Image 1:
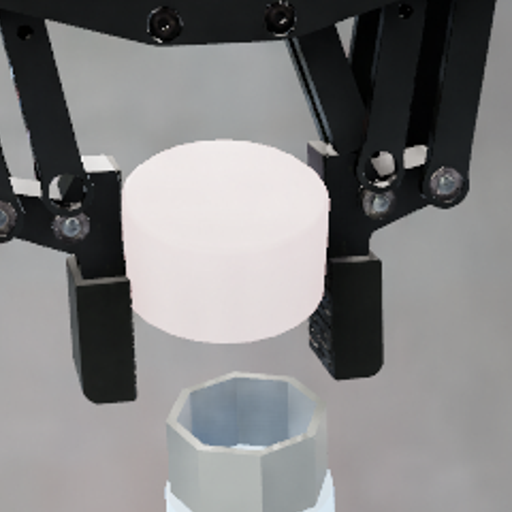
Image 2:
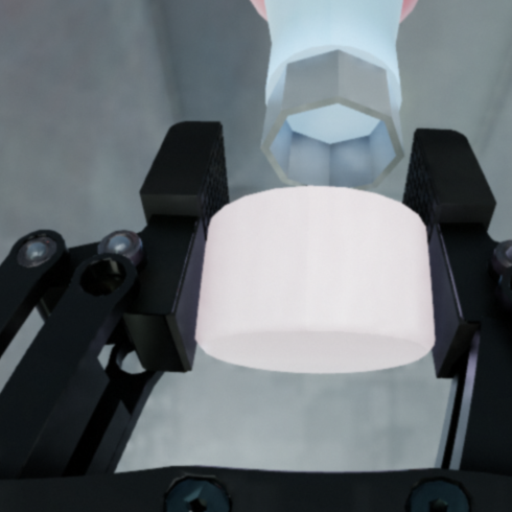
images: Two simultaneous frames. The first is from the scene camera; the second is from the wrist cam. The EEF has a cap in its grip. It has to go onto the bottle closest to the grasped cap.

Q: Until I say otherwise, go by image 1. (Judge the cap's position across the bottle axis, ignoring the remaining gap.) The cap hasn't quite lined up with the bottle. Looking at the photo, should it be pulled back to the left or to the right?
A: It should be pulled back to the right.
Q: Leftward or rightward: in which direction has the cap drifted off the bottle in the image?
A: Leftward
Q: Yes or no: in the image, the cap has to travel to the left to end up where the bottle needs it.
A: No
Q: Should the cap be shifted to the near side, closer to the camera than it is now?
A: Yes
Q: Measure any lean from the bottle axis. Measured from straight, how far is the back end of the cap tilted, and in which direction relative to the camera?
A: 9°, toward the camera
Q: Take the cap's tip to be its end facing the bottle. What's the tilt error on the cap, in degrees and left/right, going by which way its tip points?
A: 3° left
